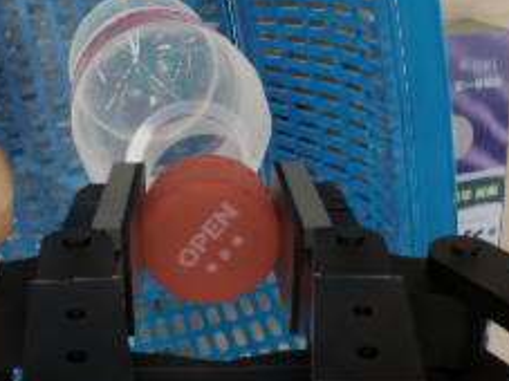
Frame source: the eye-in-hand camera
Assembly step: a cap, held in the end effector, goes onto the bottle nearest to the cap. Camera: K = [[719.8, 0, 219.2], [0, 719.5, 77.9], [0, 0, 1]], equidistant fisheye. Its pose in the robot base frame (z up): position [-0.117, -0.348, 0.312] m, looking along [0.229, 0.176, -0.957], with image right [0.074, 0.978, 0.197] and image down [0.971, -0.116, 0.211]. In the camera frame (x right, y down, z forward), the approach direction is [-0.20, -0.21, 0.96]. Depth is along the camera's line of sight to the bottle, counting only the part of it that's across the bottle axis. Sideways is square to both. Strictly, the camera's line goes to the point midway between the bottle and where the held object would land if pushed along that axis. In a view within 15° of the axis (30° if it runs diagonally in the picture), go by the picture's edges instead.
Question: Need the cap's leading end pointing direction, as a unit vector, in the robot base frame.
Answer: [0.03, 0.16, -0.99]

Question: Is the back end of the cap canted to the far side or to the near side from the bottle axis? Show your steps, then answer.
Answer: Leading end at [208, 217]
10 mm back along its center line: [209, 236]
If it were straight, that would be at [217, 236]
The difference has a component of 3.4 px to the near side
At about 4.34 px/mm, that's 3.4 / 4.34 = 0.8 mm
Its back end leans asin(0.8 / 10) = 5° that way, so its leading end points to the far side
Answer: near side

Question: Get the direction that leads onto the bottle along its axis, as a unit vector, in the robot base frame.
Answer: [0.00, 0.00, -1.00]

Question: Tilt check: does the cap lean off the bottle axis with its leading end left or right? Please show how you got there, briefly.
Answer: Leading end at [208, 217]
10 mm back along its center line: [209, 236]
If it were straight, that would be at [217, 236]
The difference has a component of 7.1 px left
At about 4.9 px/mm, that's 7.1 / 4.9 = 1.4 mm
Its back end leans asin(1.4 / 10) = 8° that way, so its leading end points right
Answer: right

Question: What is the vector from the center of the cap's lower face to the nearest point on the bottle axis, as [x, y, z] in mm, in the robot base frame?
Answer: [-5.5, 0.0, 0.0]

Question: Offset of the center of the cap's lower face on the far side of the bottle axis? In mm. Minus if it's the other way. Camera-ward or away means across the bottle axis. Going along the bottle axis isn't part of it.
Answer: 5.2

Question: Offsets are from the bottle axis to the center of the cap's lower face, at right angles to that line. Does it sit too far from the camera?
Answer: Yes.

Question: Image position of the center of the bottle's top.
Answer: [192, 166]

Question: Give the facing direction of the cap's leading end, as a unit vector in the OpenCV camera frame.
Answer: [-0.03, -0.20, 0.98]

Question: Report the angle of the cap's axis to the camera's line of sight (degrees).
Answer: 23°

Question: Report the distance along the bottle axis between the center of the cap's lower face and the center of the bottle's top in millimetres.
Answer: 18.2 mm

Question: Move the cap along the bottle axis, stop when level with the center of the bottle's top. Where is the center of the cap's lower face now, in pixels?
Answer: [194, 187]
